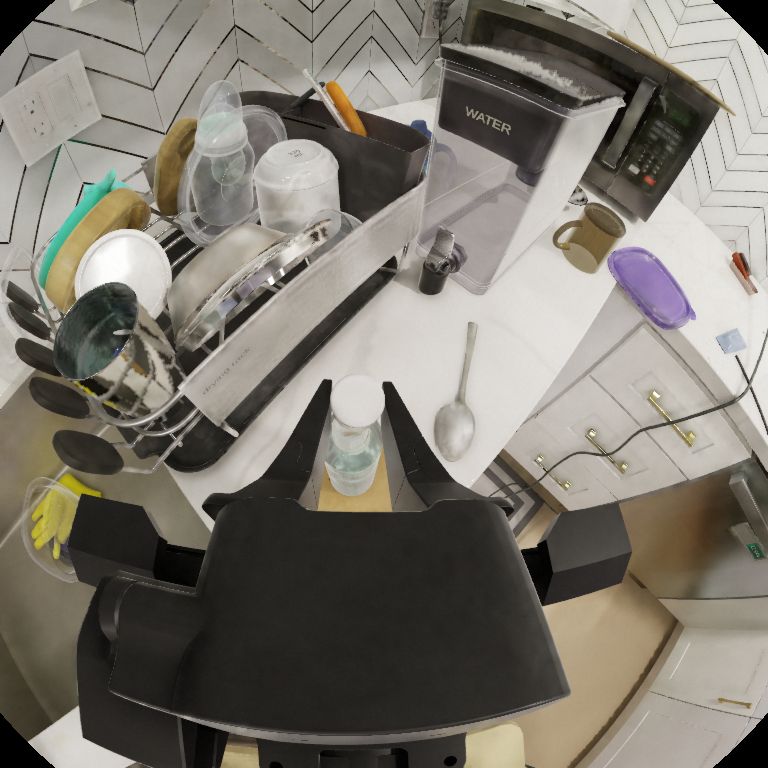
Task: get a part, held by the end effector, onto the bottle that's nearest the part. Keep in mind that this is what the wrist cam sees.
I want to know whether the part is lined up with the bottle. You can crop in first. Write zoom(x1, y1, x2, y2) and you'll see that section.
zoom(300, 350, 420, 470)
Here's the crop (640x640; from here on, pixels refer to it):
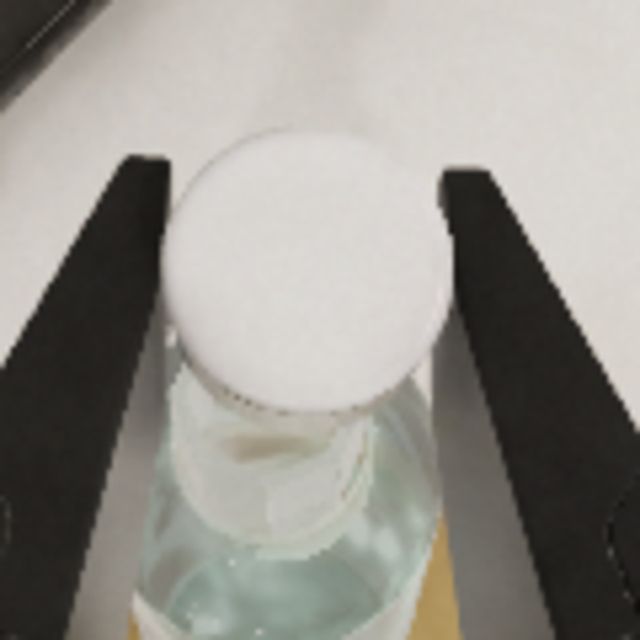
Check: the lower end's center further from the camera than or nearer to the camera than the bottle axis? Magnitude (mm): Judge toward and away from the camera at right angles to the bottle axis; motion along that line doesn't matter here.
5.0 mm further
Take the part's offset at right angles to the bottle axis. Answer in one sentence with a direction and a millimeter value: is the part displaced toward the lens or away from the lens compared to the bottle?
It is displaced 5.0 mm away from the lens.
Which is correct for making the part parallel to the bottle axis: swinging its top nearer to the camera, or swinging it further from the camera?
Further
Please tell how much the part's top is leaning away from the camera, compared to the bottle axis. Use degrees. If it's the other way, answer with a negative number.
-15
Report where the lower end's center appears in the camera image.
[302, 300]
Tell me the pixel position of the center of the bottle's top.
[268, 394]
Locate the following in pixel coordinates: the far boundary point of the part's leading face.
[303, 170]
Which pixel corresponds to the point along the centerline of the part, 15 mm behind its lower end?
[305, 277]
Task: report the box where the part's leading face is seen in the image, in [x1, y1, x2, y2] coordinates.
[170, 170, 434, 433]
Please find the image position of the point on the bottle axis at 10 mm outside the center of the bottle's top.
[267, 357]
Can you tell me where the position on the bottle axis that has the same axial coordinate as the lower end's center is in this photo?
[267, 355]
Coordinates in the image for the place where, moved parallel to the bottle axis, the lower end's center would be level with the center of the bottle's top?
[301, 342]
